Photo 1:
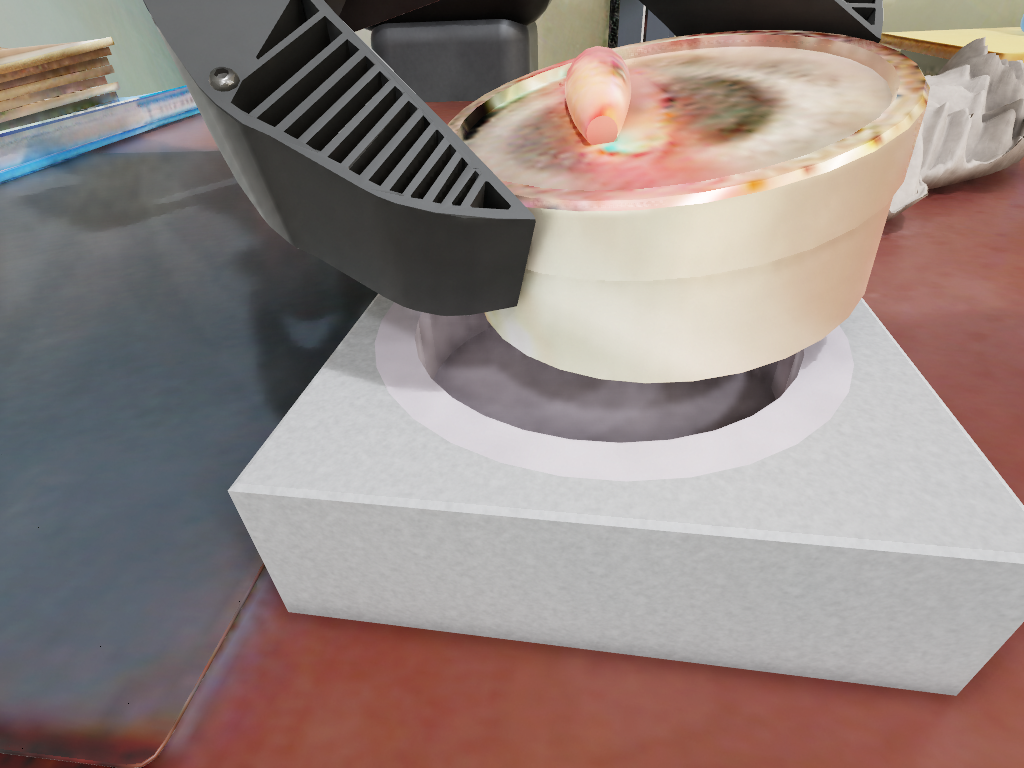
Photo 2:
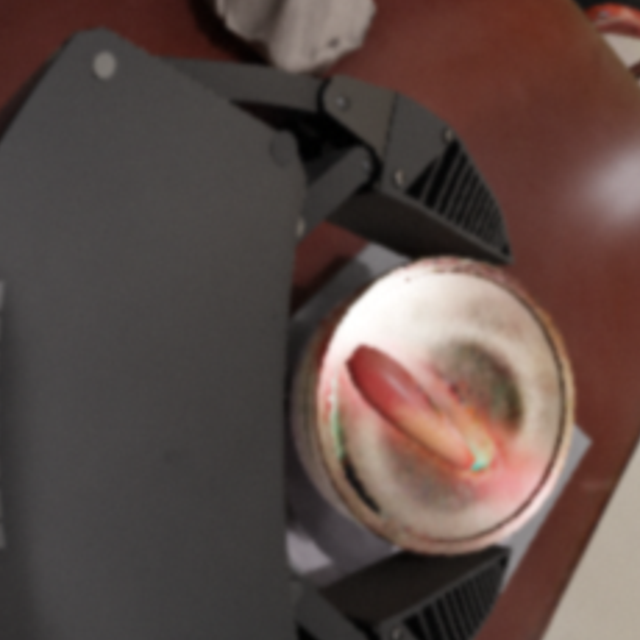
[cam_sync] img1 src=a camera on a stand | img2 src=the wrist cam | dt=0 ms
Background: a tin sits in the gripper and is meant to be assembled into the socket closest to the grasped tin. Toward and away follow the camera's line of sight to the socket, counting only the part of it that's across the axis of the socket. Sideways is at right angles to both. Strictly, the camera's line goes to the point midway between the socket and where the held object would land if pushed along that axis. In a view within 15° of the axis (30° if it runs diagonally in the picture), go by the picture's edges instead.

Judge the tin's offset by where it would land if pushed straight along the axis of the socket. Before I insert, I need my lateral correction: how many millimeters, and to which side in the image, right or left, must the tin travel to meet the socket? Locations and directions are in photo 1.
10.6 mm, left
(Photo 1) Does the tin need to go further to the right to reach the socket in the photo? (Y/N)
N
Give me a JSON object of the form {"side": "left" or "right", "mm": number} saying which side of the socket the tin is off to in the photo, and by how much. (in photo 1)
{"side": "right", "mm": 10.6}
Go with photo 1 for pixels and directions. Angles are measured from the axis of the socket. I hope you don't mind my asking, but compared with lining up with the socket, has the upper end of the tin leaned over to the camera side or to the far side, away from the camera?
Camera side
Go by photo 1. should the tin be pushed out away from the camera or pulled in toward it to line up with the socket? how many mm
pulled in toward the camera, 10.2 mm
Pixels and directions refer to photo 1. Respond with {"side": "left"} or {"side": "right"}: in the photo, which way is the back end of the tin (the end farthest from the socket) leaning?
{"side": "left"}
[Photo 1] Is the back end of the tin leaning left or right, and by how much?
Left, 6.6°
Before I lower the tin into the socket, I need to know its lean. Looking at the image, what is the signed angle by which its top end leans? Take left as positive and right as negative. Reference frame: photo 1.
6.6°
